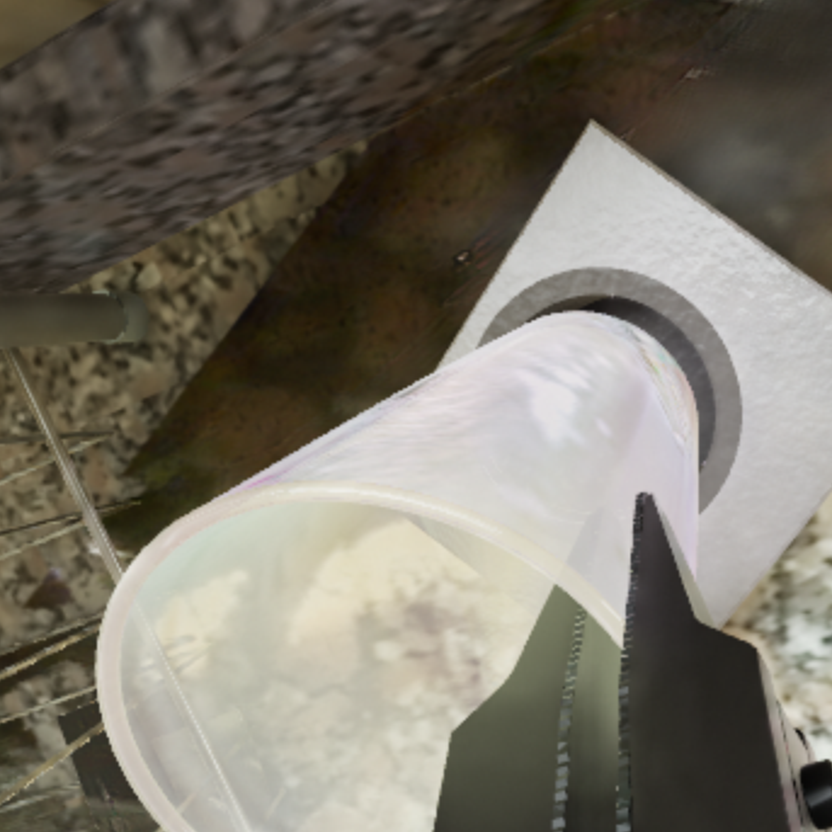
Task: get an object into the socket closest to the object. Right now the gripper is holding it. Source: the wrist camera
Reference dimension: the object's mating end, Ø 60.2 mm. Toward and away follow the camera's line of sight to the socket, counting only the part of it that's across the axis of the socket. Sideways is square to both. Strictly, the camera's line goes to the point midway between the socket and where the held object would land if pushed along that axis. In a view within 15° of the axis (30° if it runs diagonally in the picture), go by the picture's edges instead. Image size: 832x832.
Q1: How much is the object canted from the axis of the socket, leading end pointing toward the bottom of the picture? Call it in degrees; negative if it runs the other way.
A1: -12
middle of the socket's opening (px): (599, 412)
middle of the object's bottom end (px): (587, 418)
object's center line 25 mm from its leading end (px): (563, 458)
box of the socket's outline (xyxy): [488, 294, 715, 525]
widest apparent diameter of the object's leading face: 221 px
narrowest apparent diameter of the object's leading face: 200 px
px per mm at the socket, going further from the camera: 3.6
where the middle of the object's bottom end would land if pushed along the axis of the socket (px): (600, 411)
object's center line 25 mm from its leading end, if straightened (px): (555, 436)
